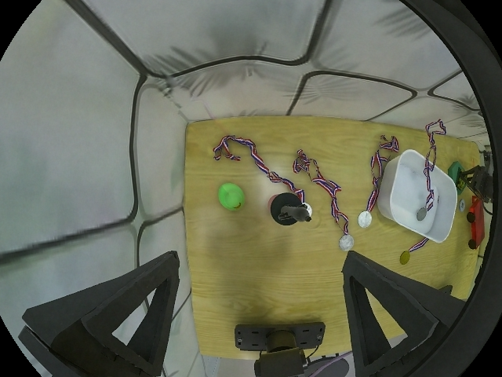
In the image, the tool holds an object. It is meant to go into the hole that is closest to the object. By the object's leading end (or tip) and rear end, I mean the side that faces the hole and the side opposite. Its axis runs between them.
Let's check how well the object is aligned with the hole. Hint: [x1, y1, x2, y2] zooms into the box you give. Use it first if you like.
[402, 120, 502, 220]
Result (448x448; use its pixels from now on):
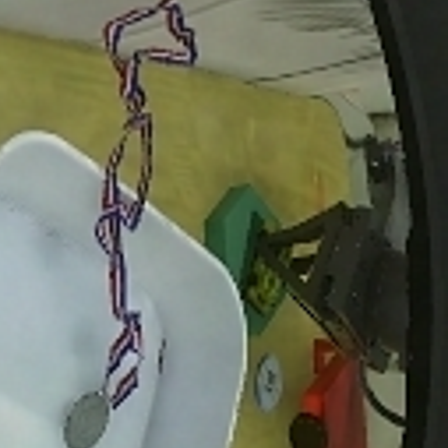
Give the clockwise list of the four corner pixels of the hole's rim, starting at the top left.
(252, 206), (274, 235), (260, 312), (238, 285)
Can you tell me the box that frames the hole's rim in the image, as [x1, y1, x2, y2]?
[238, 206, 274, 312]
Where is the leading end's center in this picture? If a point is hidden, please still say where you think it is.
(261, 267)
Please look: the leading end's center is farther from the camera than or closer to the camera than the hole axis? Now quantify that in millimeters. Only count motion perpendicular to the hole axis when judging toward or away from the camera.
Can't tell exactly from this view: probably between 8.0 mm closer and 15.0 mm farther. I'd look again from closer, or from another side.
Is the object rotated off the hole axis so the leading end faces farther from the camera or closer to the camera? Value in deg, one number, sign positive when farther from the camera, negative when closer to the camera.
0
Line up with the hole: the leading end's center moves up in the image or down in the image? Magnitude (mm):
Unclear from this view: somewhere between 13.0 mm up and 3.0 mm up. A closer look or another angle would help.
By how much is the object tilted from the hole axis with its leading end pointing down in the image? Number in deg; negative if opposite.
-9
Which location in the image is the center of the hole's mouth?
(257, 259)
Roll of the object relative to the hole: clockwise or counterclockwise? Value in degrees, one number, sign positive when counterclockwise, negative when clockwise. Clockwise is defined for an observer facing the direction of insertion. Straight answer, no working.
6
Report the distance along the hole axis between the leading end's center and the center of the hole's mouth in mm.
Hard to tell from this far: about 0 to 65 mm. A closer look would help.
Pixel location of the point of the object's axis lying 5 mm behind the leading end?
(266, 268)
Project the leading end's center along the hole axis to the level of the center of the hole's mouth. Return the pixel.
(256, 268)
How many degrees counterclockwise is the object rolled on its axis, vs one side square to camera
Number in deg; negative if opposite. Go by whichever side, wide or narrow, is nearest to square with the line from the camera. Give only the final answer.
-22
